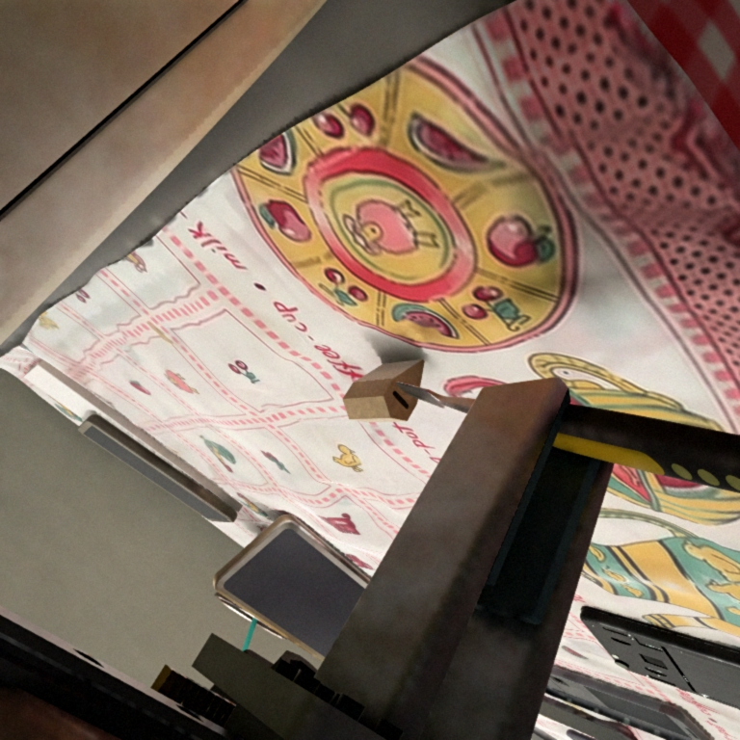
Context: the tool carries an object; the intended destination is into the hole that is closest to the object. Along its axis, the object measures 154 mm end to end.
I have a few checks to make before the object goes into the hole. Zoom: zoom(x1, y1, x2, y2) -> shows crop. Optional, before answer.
zoom(340, 310, 480, 450)
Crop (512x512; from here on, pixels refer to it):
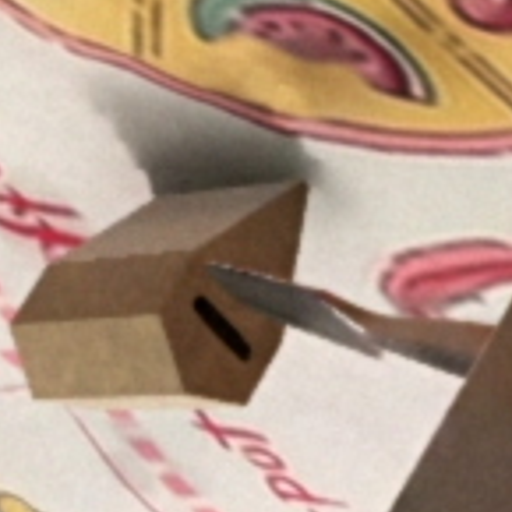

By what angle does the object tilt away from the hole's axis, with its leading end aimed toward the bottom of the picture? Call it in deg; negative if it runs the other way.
-8

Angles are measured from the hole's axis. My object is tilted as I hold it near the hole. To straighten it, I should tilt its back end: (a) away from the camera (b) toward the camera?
a

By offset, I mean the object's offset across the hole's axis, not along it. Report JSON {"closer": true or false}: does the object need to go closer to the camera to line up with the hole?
{"closer": false}

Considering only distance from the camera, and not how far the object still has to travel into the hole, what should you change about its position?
Move it farther from the camera
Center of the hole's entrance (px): [222, 328]
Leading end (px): [220, 285]
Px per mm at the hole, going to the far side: 8.2
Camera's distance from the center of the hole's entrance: 20.9 cm
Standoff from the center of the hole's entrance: 5 mm
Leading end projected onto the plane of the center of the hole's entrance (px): [184, 289]
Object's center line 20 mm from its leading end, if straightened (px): [382, 272]
